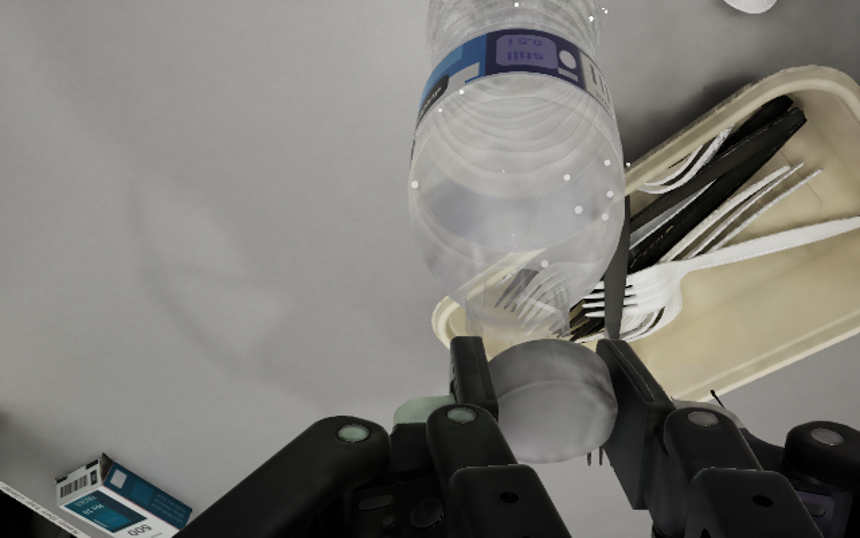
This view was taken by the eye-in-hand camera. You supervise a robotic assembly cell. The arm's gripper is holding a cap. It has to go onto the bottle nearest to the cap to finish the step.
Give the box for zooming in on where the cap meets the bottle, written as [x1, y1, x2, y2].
[410, 210, 700, 500]
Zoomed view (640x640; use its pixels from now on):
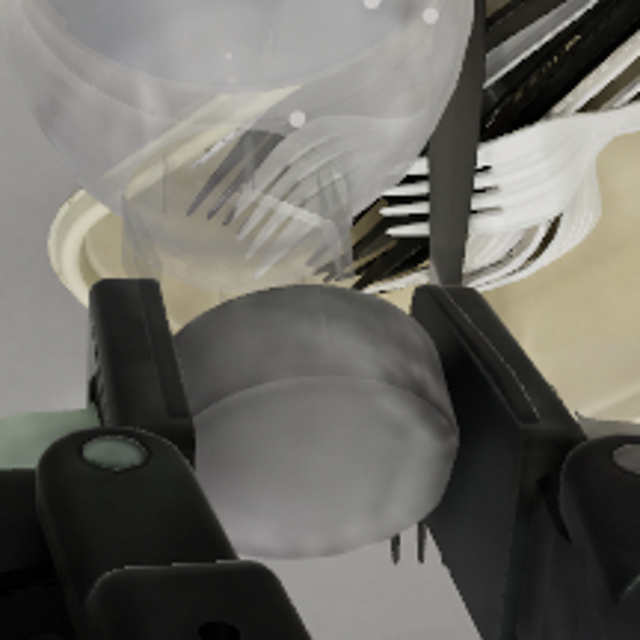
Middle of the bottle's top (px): (237, 273)
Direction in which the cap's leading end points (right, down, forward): [-0.02, -0.66, 0.75]
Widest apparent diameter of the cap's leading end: 293 px
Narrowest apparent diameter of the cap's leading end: 187 px
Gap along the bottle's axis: 9.5 mm

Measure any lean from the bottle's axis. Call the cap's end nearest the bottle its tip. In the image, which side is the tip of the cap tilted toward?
Left

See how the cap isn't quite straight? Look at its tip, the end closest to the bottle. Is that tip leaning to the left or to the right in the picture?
Left

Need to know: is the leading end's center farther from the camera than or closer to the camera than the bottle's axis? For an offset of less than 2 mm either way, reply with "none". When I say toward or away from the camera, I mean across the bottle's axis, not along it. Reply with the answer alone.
Farther
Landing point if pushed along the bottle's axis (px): (288, 309)

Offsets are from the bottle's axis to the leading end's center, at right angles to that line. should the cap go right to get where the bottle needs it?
no

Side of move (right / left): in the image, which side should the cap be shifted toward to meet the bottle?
Left
